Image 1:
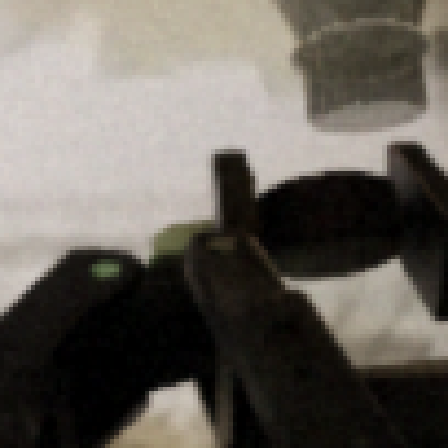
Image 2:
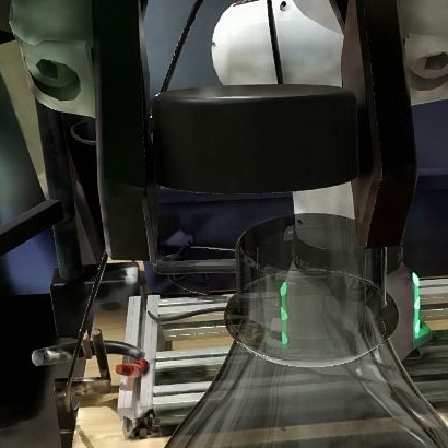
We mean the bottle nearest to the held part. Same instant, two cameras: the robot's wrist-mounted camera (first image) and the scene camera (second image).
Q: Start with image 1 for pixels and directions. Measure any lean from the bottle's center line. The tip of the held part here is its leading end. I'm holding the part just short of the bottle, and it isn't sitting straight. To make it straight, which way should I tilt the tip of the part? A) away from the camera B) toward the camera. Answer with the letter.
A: B
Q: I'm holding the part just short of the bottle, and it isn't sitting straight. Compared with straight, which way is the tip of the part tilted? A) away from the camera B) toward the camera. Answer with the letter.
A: A
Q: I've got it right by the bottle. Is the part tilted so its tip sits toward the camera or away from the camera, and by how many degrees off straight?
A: Tip away from the camera, 12°
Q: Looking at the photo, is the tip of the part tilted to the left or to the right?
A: To the left.
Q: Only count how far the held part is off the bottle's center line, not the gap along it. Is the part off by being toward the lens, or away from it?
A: Away from the lens, 7 mm.
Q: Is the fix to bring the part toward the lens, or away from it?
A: Toward the lens, 7 mm.
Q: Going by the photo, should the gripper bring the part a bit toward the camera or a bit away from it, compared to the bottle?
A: A bit toward the camera, 7 mm.
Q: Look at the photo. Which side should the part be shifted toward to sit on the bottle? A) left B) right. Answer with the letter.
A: B
